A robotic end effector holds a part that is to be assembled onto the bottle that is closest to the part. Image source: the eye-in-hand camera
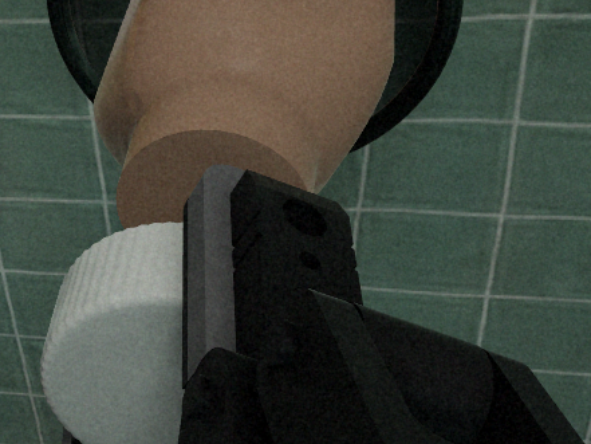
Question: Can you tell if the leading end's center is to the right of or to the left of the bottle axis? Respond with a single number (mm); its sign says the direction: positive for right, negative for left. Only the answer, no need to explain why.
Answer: 0
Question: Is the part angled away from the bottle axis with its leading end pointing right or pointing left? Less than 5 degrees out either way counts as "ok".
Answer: ok
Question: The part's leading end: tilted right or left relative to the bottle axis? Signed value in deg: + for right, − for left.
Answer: -0.6
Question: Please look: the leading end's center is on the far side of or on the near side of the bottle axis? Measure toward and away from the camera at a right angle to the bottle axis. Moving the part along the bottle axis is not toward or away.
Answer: Near side
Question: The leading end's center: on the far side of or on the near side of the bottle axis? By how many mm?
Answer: Near side, 2 mm
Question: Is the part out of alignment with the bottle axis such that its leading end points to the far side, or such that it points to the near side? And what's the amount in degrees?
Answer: Far side, 1.3 degrees
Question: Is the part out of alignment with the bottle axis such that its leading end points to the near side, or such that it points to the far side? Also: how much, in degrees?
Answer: Far side, 1.3 degrees
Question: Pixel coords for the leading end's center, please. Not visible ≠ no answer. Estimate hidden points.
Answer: (187, 322)
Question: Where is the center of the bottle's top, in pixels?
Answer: (212, 210)
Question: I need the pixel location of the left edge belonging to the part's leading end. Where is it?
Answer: (58, 298)
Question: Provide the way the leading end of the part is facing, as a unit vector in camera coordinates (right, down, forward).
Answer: [0.20, -0.65, 0.73]
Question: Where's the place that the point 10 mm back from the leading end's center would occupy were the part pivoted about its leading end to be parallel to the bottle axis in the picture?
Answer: (178, 370)
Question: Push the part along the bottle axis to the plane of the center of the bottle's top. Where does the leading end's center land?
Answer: (211, 200)
